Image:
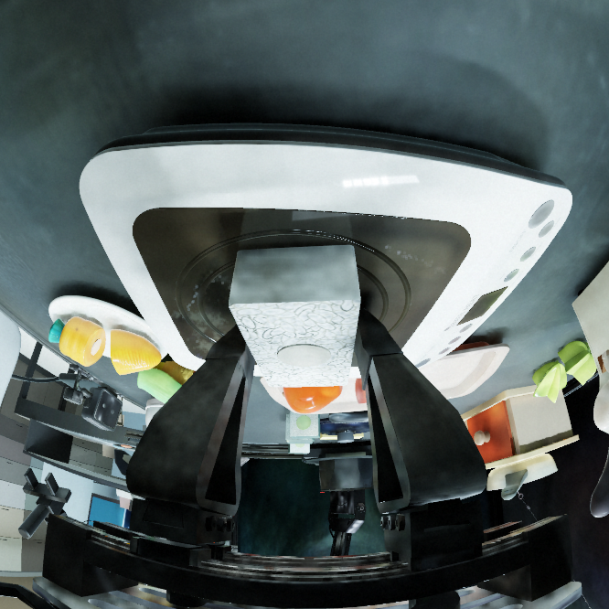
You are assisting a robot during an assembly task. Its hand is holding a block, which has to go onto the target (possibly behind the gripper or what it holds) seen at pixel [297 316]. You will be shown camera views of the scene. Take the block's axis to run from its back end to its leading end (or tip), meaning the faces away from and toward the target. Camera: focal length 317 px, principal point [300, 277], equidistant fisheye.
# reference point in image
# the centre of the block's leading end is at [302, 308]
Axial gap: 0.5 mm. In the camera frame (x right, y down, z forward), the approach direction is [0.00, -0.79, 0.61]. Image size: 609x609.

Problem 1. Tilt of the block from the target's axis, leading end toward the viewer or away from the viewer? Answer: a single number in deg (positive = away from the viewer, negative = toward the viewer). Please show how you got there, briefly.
Leading end at [302, 308]
20 mm back along its center line: [302, 355]
If it were straight, that would be at [302, 355]
The difference has a component of 0.1 px toward the viewer
At about 1.11 px/mm, that's 0.1 / 1.11 = 0.1 mm
Its back end leans asin(0.1 / 20) = 0° that way
Answer: 0
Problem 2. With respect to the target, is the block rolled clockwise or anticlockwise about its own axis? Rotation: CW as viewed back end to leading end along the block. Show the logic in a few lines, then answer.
Across its leading end, its midline runs from [257, 310] to [349, 306]
Matched to the target, that would run from [256, 306] to [348, 310]
So it's rolled about 8° anticlockwise
Answer: Anticlockwise
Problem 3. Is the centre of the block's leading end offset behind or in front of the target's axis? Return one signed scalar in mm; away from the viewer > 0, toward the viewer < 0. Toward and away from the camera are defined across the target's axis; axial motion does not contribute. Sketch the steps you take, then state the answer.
Leading end at [302, 308], target at [297, 316]
Gap along the axis ≈ 0.5 mm
Pushed straight on, it lands at [302, 307]
Its miss has a component of 9.1 px toward the viewer
Scale that way ≈ 1.3 px/mm
Offset = 9.1 / 1.3 = 7.0 mm
Answer: -7.0
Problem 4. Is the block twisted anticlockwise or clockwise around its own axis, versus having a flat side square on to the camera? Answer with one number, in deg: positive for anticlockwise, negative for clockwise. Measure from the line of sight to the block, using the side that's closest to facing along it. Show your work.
Across its leading end, its midline runs from [257, 310] to [349, 306]
Square to the camera, that would run from [256, 308] to [348, 308]
So it's rolled about 4° anticlockwise
Answer: 4
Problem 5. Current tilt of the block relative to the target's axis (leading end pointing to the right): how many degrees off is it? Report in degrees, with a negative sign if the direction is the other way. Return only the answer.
0
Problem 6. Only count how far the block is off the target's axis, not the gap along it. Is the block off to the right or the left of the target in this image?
The right
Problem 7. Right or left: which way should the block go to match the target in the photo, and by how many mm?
Left, 2.3 mm
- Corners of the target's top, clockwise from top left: [57, 158], [547, 185], [401, 377], [179, 371]
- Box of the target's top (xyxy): [57, 158, 547, 377]
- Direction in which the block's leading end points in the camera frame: [0.01, -0.79, 0.62]
